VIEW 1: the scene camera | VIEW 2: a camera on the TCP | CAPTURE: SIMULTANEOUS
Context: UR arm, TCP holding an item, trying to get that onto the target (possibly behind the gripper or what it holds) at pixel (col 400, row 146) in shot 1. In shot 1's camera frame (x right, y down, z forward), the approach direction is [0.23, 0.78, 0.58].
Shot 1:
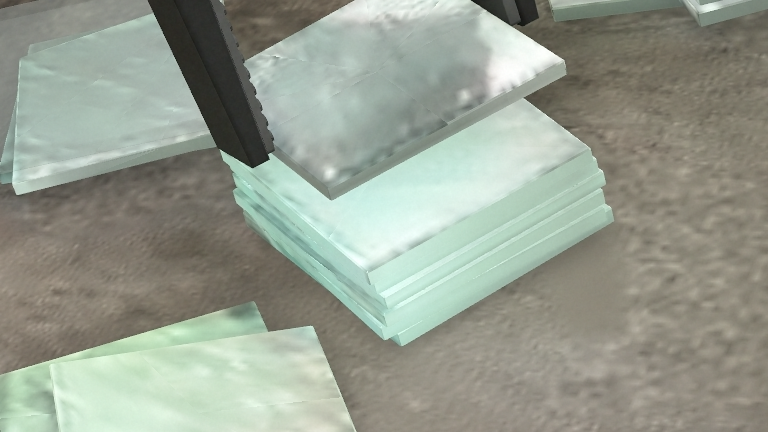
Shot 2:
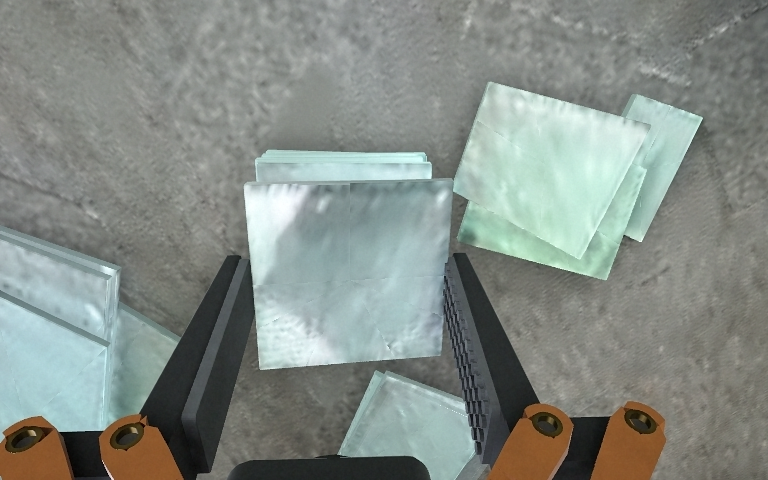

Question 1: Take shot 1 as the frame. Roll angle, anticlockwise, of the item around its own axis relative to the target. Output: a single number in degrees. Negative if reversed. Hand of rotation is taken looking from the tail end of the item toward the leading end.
0
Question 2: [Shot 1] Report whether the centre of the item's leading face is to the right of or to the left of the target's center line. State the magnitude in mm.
left, 1 mm
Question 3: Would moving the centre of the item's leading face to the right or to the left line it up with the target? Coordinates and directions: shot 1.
right
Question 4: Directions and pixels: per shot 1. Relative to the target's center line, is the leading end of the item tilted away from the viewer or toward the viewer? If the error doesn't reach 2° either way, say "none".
toward
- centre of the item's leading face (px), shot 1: (379, 84)
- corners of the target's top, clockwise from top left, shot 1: (218, 146), (434, 31), (591, 145), (361, 273)
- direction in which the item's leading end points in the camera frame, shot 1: [0.24, 0.81, 0.53]
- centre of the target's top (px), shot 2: (348, 256)
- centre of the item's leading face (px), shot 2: (350, 277)
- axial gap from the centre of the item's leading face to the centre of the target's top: 18 mm
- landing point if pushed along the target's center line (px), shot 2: (350, 257)
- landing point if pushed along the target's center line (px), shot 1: (397, 147)
